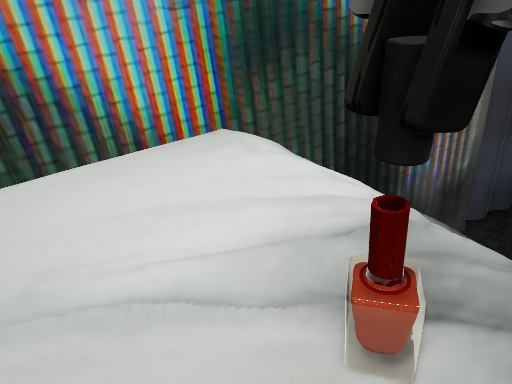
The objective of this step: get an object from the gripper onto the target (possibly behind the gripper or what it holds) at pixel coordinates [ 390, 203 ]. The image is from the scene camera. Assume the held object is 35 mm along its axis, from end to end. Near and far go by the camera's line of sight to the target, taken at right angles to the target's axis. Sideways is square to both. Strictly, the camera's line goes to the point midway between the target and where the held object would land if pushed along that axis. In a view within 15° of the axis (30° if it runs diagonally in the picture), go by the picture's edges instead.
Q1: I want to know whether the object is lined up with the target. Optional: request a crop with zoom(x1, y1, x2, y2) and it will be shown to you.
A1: zoom(212, 0, 512, 300)
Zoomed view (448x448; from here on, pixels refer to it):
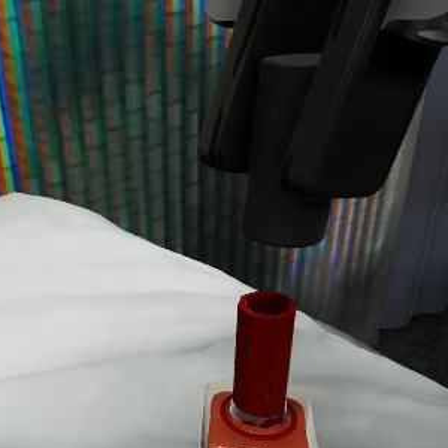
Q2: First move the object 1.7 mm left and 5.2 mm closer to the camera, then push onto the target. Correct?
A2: No. Tilt the object's upper end 3° left, pivoting on its bottom. Then make that move, and push it straight on.
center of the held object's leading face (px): x=281, y=232
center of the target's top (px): x=267, y=303
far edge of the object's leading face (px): x=282, y=217
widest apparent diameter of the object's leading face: 84 px
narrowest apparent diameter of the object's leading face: 30 px
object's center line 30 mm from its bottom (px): x=306, y=84
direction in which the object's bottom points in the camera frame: [0.06, 0.87, 0.49]
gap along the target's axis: 15.2 mm
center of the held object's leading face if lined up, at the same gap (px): x=272, y=241
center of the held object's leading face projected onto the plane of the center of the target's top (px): x=276, y=293
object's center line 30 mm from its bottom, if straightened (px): x=295, y=84
